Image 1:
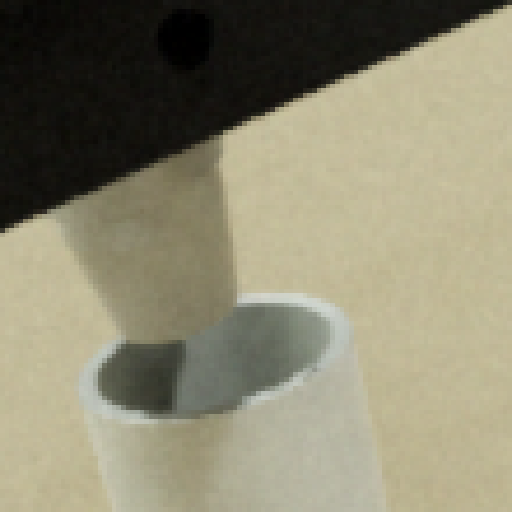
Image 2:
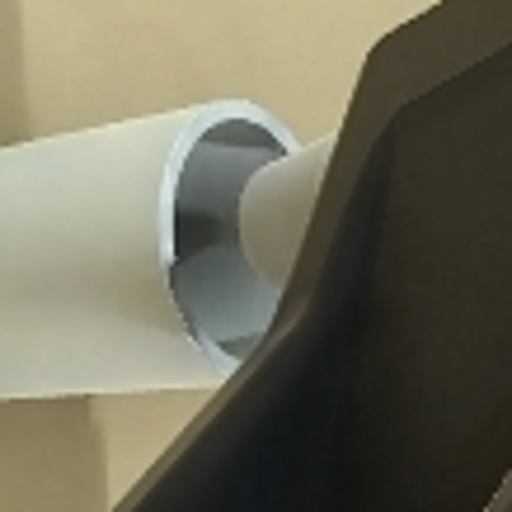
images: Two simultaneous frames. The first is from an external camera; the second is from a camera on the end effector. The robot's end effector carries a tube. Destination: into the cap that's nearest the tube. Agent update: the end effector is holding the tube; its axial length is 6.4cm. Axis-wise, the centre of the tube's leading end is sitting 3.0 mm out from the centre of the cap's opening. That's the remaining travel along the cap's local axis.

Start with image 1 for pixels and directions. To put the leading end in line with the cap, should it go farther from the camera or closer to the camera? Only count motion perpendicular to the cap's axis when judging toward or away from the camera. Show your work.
Image 1: leading end at [181, 318], cap at [214, 357]
Image 2: leading end at [274, 230], cap at [247, 240]
Let g be the gap along the axis, d the offset away from image 1's camera, and s the offset to the right in image 1
s ≈ -1.2 mm
In image 1 it looks 2.4 mm out along the axis: 0.92 g + 0.39 d = 2.4
In image 2 it looks -0.3 mm across the axis (down is positive): -0.6 d + 0.8 s = -0.3
Solving: g = 3.1 mm, d = -1.1 mm
Answer: Farther

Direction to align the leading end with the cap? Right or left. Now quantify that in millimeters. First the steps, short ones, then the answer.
Leading end at [181, 318], cap at [214, 357]
Gap along the axis ≈ 3.0 mm
Pushed straight in, it lands at [193, 369]
Its miss has a component of 22.9 px left
Scale that way ≈ 18.81 px/mm
Offset = 22.9 / 18.81 = 1.2 mm
Answer: 1.2 mm right

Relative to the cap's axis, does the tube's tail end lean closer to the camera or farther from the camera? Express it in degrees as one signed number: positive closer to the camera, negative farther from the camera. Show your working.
If it were straight, the tube would be seen about 67° from end-on
It's seen about 64° from end-on
Its tail end leans 67 - 64 = 3° closer to the camera, so its leading end points farther from the camera
Answer: +3

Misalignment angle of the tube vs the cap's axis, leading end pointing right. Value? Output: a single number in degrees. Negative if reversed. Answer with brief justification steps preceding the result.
Leading end at [181, 318]
10 mm back along its center line: [125, 156]
If it were straight, that would be at [141, 148]
The difference has a component of 17.4 px left
At about 19.0 px/mm, that's 17.4 / 19.0 = 0.9 mm
Its tail end leans asin(0.9 / 10) = 5° that way, so its leading end points right
Answer: +5
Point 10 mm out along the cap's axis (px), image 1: [174, 187]
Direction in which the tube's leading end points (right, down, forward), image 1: [0.28, 0.89, 0.37]
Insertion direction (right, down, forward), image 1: [0.20, 0.93, 0.31]
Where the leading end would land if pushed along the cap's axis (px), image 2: [229, 236]

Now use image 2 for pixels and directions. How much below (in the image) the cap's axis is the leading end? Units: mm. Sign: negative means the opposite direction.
-0.3
